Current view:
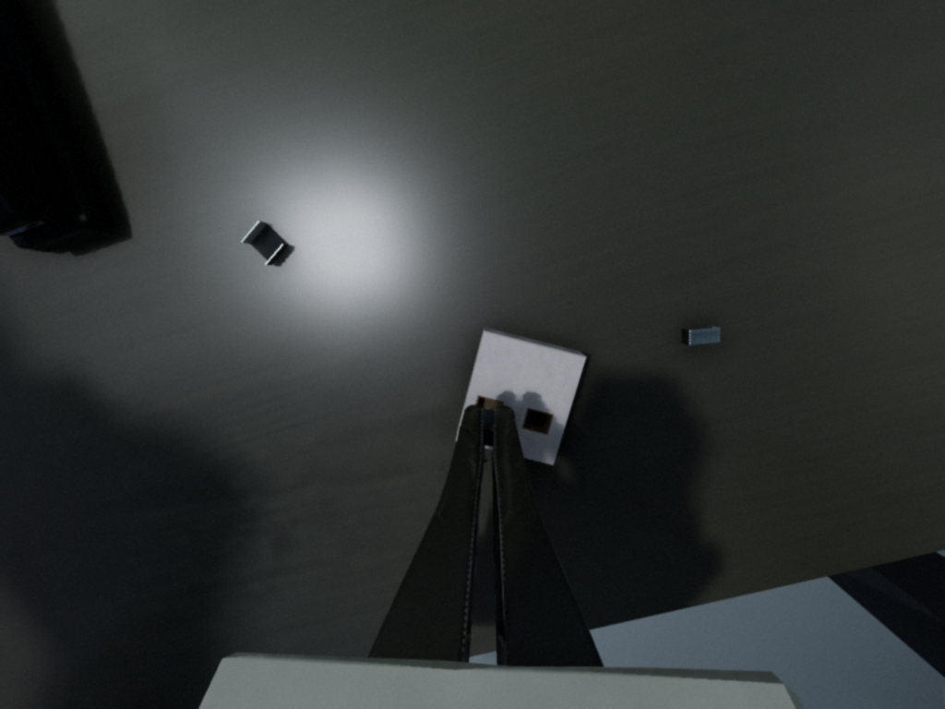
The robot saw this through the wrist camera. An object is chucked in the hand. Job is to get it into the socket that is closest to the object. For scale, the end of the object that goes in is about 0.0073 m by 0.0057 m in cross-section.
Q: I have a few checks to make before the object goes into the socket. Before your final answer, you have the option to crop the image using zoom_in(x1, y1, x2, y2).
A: zoom_in(440, 360, 540, 460)
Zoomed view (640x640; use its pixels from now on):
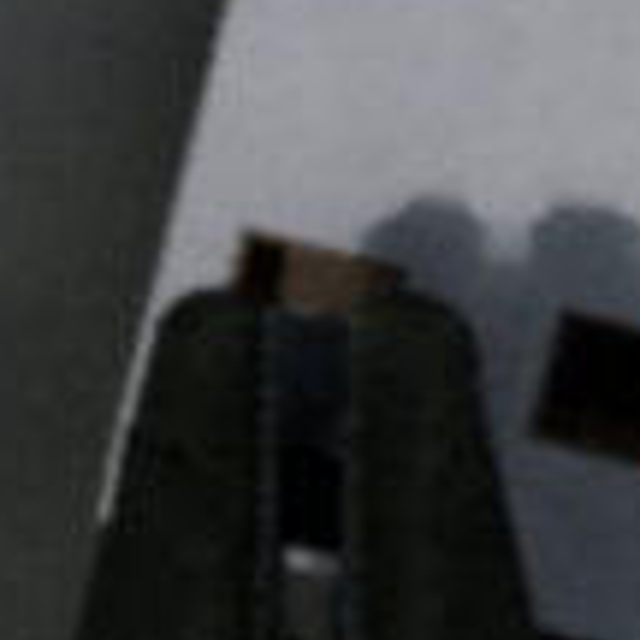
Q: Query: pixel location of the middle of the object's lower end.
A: (310, 356)
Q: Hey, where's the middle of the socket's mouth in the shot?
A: (308, 313)
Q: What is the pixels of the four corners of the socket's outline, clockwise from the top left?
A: (250, 237), (397, 274), (365, 388), (220, 352)
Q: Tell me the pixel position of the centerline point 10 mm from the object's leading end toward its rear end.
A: (308, 472)
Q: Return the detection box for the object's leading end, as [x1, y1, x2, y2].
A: [229, 297, 393, 414]
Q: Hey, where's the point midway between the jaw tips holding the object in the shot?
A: (313, 342)
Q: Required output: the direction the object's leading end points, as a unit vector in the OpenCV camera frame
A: [0.04, -0.42, 0.91]
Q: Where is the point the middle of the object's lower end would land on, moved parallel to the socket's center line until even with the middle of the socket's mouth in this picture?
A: (310, 258)
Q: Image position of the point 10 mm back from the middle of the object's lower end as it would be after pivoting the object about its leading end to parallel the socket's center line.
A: (311, 423)
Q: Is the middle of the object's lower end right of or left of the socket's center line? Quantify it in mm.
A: 0 mm
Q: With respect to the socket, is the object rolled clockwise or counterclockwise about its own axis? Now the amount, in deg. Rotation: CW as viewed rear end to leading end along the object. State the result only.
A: 1° counterclockwise
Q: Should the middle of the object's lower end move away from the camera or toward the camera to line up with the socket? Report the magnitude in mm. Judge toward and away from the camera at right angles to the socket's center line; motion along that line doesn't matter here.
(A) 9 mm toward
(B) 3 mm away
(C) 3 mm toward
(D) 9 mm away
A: B
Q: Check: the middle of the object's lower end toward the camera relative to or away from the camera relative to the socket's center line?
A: Toward
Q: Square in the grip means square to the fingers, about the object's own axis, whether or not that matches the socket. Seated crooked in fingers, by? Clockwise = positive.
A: +12°
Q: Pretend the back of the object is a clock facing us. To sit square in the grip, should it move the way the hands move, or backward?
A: It should move backward, 12°.
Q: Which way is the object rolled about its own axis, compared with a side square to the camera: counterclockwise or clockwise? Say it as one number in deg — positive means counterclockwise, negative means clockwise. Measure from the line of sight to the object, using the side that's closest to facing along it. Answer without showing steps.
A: -12
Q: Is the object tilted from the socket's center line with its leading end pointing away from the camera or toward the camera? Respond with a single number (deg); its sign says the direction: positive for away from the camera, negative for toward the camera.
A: -15
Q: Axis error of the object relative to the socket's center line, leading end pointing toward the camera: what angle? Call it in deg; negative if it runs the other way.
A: +15
